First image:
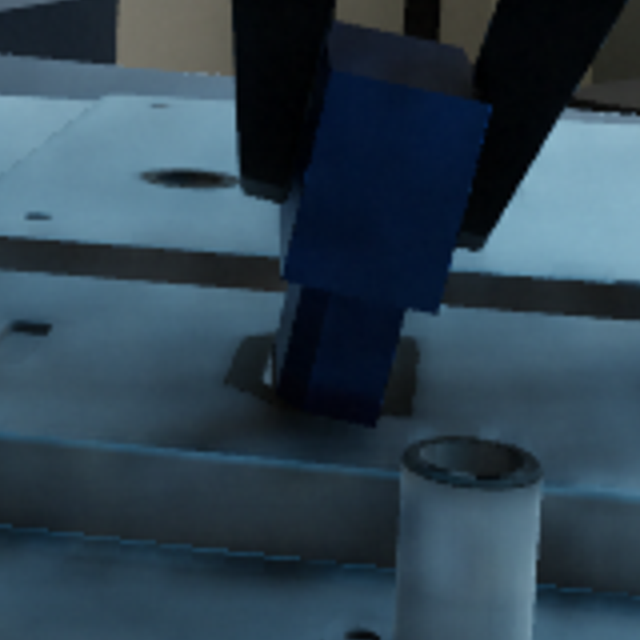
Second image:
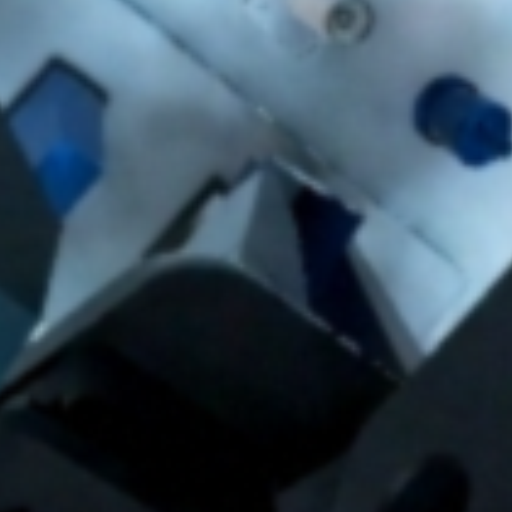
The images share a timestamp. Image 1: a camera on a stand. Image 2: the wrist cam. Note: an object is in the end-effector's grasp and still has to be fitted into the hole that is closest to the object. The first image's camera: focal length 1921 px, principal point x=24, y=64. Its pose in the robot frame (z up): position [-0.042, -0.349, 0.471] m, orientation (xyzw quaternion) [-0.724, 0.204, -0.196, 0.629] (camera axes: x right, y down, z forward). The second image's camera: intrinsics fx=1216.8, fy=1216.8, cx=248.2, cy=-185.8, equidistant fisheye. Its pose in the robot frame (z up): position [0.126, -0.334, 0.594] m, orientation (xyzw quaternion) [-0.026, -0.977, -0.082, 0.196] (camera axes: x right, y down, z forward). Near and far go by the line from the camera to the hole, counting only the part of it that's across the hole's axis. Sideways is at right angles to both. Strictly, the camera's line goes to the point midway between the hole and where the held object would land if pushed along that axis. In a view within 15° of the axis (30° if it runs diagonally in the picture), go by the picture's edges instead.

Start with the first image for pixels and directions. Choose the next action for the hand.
Swing the object's tail end 10° left and 4° away from the camera, pivoting on its leading end. Move the object 10.2 mm away from the camera. Then push it straight in.
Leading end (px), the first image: x=322, y=377
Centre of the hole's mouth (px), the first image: x=324, y=366
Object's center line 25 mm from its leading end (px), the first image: x=396, y=78
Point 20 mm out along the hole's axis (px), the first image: x=336, y=135
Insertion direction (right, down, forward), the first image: [-0.03, 0.99, 0.13]
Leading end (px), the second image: x=242, y=207
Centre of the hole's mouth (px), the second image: x=200, y=248
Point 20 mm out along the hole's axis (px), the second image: x=246, y=307
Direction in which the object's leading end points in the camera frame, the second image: [-0.30, 0.01, 0.95]
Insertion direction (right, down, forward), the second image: [-0.39, -0.15, 0.91]
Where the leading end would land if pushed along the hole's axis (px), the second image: x=237, y=202
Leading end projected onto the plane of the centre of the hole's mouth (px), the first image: x=321, y=402
